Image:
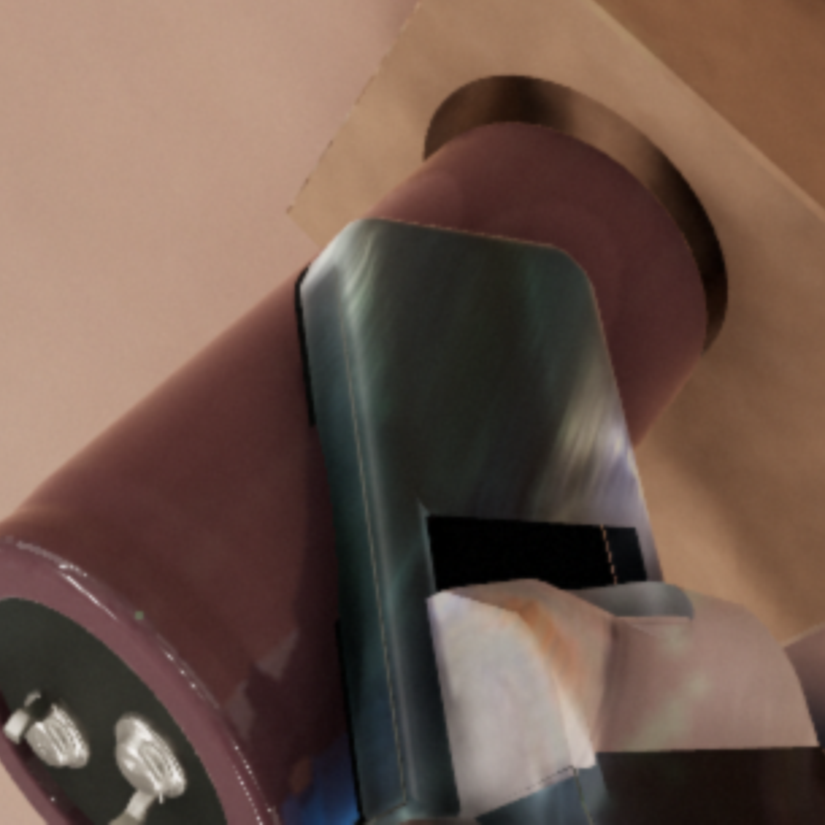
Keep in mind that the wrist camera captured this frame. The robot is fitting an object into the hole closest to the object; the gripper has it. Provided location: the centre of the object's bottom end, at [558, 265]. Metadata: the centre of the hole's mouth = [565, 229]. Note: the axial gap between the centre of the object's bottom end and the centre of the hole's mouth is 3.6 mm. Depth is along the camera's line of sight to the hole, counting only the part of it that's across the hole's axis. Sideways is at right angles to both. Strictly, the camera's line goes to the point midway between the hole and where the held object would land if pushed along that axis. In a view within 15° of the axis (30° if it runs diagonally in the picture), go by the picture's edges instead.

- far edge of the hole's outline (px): [494, 305]
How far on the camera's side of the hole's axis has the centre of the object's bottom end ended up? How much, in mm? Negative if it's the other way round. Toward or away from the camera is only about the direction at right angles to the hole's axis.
-0.1
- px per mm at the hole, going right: 10.9
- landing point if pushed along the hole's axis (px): [578, 243]
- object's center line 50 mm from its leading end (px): [201, 638]
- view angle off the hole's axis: 50 degrees
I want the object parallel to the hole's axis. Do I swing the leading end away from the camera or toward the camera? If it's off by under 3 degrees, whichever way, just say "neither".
toward
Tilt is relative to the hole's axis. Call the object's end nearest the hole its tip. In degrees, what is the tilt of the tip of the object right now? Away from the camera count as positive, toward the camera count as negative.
+6°
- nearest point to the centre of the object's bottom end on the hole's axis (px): [545, 250]
